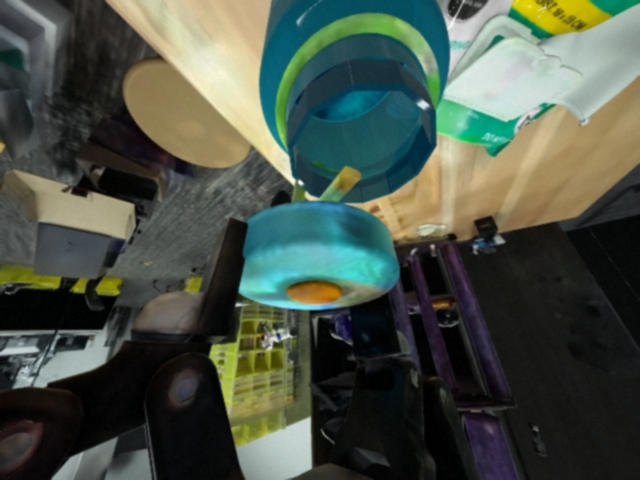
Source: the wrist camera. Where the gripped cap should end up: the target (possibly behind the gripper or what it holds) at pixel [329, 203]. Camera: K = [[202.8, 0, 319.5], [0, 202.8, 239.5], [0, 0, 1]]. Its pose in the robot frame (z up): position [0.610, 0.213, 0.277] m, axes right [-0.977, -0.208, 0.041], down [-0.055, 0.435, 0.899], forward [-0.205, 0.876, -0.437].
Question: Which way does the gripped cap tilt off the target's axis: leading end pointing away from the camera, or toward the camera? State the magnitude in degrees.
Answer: away, 8°
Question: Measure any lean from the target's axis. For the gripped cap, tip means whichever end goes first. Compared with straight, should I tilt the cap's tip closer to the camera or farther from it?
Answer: Closer to the camera.
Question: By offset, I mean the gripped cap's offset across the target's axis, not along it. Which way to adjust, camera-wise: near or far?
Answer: Far.
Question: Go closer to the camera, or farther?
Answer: Farther.
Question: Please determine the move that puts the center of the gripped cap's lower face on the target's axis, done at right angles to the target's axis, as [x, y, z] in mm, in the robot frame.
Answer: [-8.9, -0.2, 0.0]
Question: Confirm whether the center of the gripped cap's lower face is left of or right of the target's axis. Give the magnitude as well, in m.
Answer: left, 0.009 m
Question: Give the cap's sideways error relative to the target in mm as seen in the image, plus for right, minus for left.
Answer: -9 mm
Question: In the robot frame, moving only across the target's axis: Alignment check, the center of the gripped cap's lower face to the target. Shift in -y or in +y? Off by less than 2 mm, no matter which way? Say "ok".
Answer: ok
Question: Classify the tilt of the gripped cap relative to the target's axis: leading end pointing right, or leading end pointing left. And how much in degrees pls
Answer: 0°
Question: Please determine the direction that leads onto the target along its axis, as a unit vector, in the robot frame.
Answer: [0.00, 0.00, -1.00]
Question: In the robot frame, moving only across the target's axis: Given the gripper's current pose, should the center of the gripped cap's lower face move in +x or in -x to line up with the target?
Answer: -x
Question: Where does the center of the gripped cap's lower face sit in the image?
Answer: [314, 253]
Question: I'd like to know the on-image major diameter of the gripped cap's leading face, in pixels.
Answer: 157 px
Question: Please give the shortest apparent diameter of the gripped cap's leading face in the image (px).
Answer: 84 px
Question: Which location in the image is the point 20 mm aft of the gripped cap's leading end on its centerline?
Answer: [315, 295]
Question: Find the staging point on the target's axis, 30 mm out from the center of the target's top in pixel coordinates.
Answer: [333, 256]
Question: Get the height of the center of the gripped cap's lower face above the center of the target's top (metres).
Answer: 0.029 m
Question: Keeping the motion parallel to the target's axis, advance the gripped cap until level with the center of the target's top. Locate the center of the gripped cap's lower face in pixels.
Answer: [312, 202]
